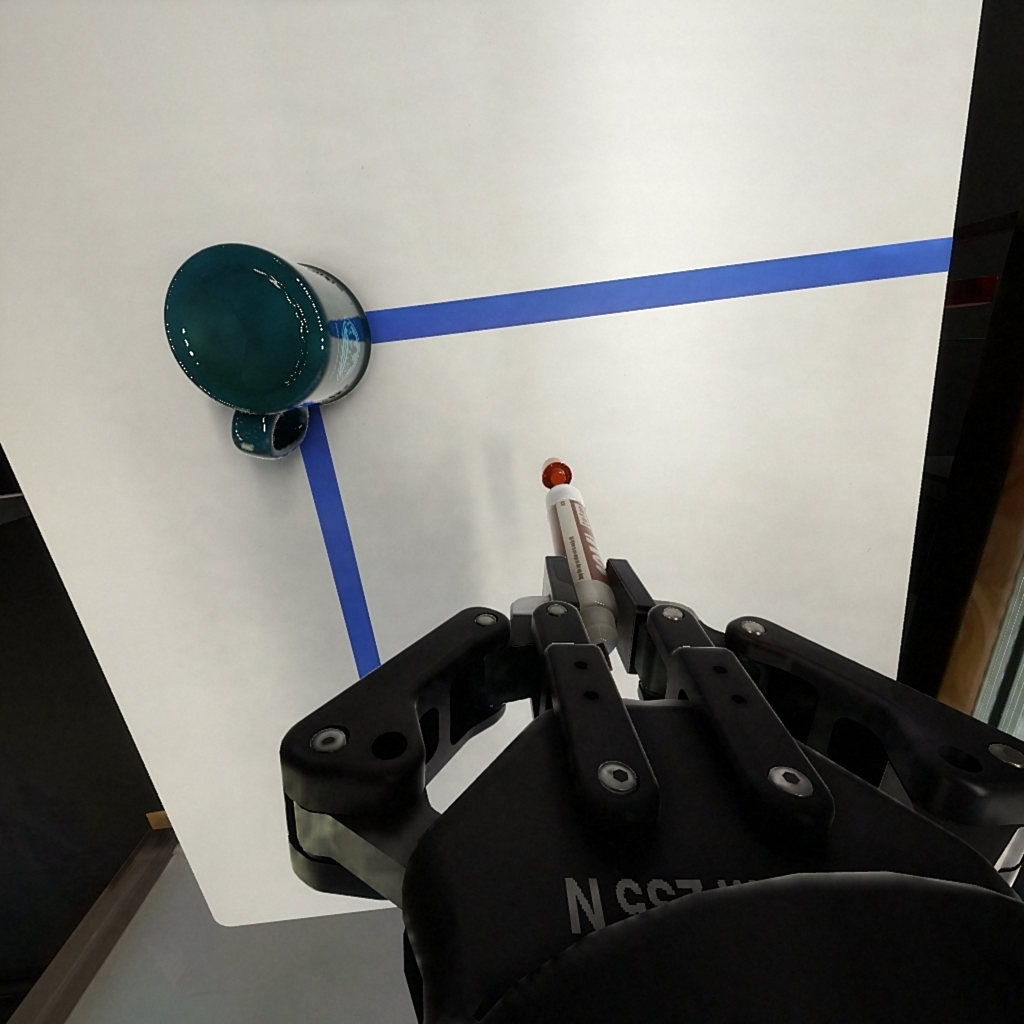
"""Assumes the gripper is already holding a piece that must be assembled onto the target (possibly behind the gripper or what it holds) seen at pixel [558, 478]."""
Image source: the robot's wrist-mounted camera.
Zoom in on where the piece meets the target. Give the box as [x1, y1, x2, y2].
[490, 450, 610, 570]
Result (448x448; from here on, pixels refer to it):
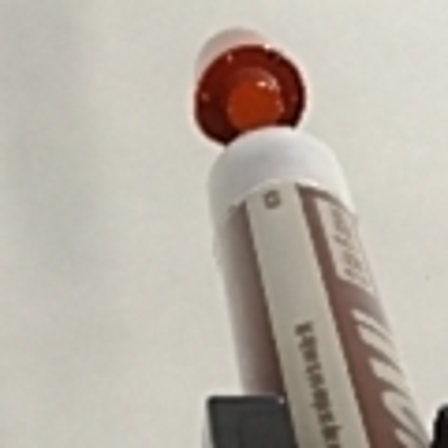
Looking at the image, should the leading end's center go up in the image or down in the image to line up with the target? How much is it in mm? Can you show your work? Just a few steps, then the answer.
Leading end at (274, 190), target at (254, 107)
Gap along the axis ≈ 59.5 mm
Pushed straight on, it lands at (229, 84)
Its miss has a component of 22.9 px up in the image
Scale that way ≈ 6.11 px/mm
Offset = 22.9 / 6.11 = 3.7 mm
Answer: Down, 3.7 mm
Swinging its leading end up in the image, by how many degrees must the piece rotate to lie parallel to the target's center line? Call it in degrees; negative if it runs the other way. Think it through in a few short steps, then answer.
Leading end at (274, 190)
50 mm back along its center line: (324, 387)
If it were straight, that would be at (332, 327)
The difference has a component of 61.7 px down in the image
At about 9.03 px/mm, that's 61.7 / 9.03 = 6.8 mm
Its rear end leans asin(6.8 / 50) = 8° that way, so its leading end points up in the image
Answer: -8
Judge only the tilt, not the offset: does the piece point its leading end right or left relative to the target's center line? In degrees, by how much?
Right, 1°
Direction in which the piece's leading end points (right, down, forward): [-0.01, -0.43, 0.90]
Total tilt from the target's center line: 8°
